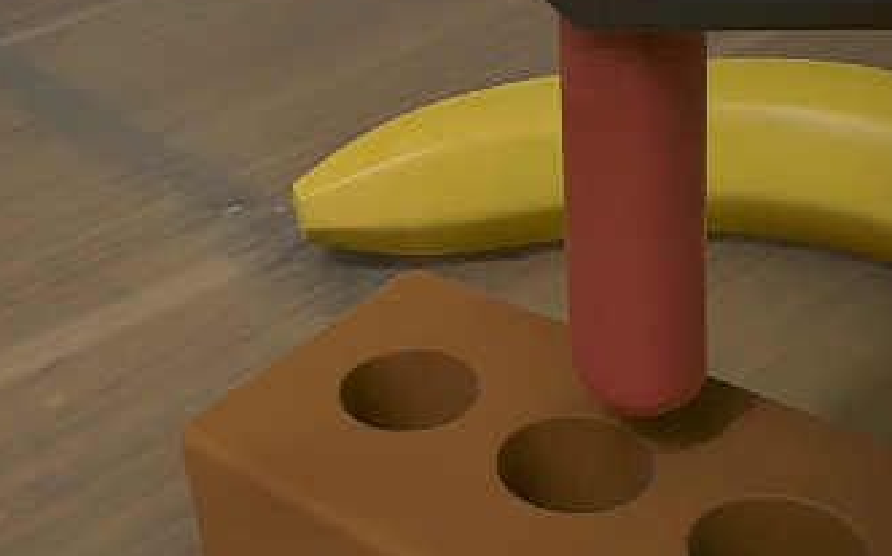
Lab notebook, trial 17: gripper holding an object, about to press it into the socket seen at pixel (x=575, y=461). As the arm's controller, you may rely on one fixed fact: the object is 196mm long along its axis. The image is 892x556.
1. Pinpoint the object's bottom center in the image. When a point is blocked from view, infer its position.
(637, 396)
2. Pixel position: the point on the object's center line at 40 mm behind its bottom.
(652, 115)
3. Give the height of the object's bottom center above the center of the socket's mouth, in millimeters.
6.1 mm
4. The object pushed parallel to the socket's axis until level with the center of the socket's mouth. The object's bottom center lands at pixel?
(635, 433)
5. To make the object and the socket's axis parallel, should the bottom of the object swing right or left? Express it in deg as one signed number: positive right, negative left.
0
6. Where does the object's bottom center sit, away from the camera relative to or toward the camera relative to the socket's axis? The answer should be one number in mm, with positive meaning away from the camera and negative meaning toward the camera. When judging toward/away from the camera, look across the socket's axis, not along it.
6.5
